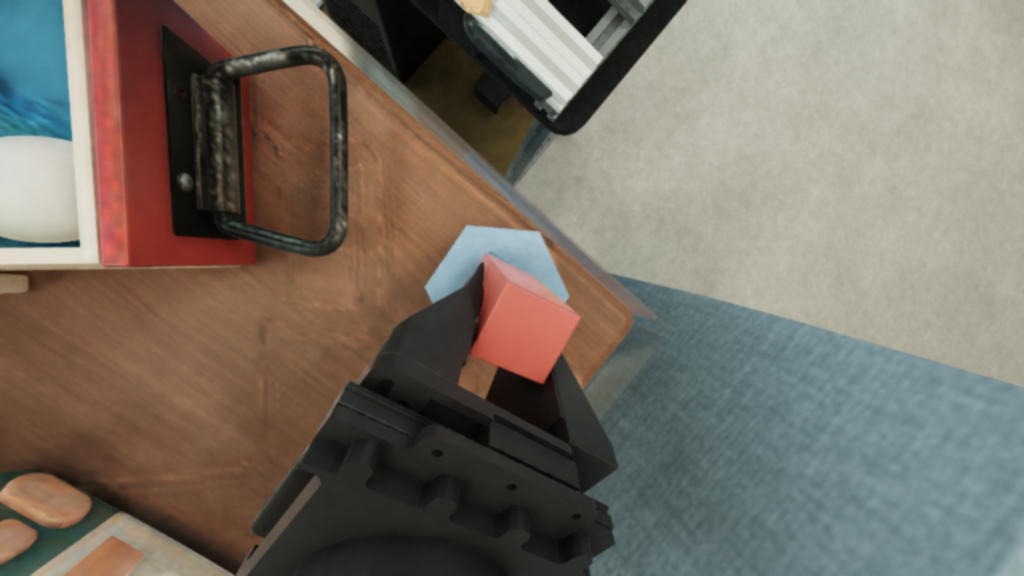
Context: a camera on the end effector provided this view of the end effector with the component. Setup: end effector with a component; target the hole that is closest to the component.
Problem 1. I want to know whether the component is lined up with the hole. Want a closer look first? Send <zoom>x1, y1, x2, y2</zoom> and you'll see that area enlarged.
<zoom>410, 180, 580, 350</zoom>
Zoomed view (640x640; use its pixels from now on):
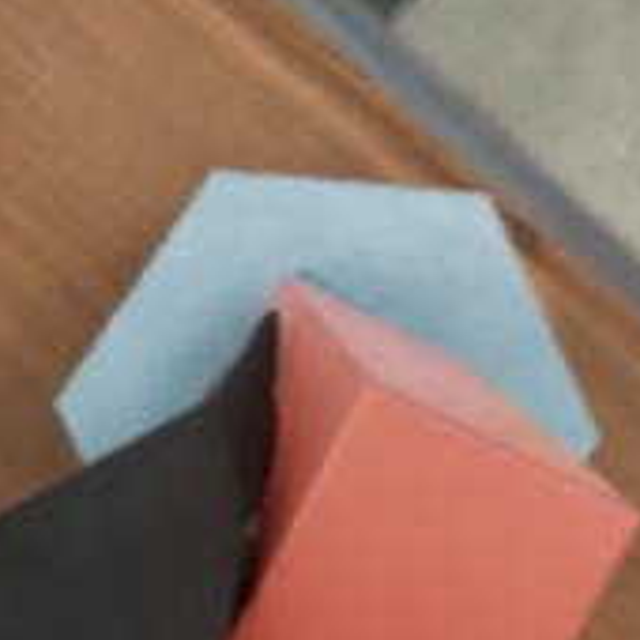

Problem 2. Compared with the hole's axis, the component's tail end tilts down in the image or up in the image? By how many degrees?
down, 11 degrees

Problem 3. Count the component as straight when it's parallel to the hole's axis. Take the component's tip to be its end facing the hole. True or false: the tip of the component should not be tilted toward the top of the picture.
True

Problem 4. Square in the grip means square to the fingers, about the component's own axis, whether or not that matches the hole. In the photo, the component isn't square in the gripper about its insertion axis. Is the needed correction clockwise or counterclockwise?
Clockwise

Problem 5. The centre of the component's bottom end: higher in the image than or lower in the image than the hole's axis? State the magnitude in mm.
higher, 1.6 mm

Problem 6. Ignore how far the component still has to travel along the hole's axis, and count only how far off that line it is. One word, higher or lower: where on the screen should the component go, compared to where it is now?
lower

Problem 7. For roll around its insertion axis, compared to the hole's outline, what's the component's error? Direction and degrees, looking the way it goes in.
Counterclockwise 8°

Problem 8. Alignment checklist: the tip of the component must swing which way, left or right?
right

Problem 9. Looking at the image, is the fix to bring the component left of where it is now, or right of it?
The fix is to bring it right.
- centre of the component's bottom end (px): [331, 413]
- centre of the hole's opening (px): [336, 421]
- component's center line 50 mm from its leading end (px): [413, 546]
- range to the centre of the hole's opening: 18.4 cm

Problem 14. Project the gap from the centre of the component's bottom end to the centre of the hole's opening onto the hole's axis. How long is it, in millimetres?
Can't tell exactly from nearly end-on: about 0 to 12 mm. A side view would help.
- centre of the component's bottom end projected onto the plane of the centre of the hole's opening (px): [326, 410]
